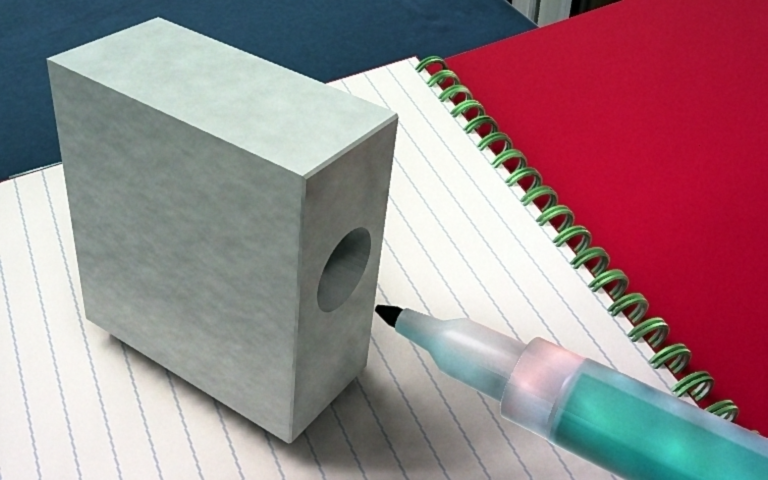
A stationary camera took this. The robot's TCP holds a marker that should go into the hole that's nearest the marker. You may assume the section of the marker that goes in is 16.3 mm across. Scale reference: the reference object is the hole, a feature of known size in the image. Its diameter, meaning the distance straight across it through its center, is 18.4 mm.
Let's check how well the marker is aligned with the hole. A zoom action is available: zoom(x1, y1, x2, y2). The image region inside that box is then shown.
zoom(260, 100, 640, 480)
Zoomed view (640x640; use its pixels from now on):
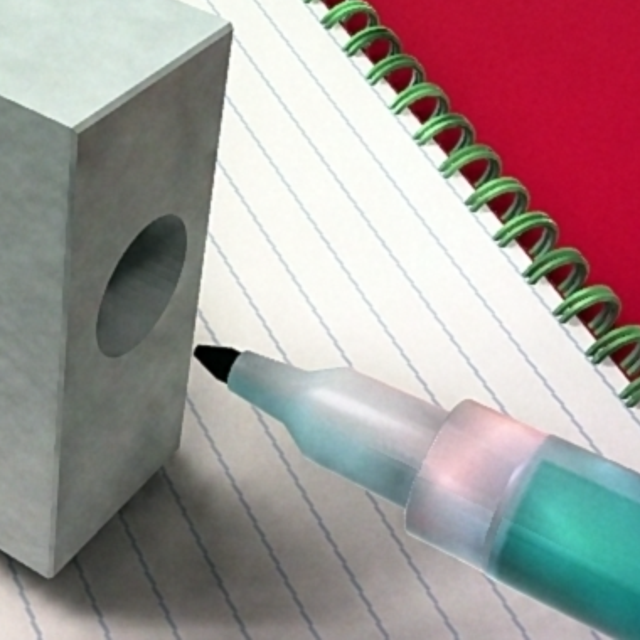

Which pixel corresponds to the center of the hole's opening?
(143, 286)

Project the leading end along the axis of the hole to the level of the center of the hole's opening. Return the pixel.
(149, 326)

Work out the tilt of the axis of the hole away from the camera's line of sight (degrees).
66°

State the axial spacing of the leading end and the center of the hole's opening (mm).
6.9 mm

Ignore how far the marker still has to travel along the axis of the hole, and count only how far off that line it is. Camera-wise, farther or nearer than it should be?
Farther

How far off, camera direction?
7.1 mm too far from the camera.

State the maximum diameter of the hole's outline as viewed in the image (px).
157 px

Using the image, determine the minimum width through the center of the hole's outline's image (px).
63 px

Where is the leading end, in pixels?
(196, 350)

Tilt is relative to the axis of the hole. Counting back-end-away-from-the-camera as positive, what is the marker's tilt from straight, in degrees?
-2 degrees

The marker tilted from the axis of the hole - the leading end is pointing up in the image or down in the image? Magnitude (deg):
Down, 1°

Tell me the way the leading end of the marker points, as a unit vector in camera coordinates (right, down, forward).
[-0.83, -0.36, 0.42]

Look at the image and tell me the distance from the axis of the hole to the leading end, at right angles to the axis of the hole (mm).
8.1 mm
